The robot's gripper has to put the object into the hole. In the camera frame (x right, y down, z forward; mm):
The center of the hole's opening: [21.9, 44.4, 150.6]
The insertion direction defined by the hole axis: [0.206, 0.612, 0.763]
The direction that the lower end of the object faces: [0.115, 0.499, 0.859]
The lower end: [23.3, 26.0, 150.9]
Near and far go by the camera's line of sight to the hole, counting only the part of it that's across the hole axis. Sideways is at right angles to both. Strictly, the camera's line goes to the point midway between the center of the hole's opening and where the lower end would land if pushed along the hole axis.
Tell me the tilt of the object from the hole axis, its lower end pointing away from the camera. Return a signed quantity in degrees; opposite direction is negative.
9
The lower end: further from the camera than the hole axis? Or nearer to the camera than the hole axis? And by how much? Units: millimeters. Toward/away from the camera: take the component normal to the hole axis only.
further, 14 mm
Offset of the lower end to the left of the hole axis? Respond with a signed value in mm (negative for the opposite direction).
-5
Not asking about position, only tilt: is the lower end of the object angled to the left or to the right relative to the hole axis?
left
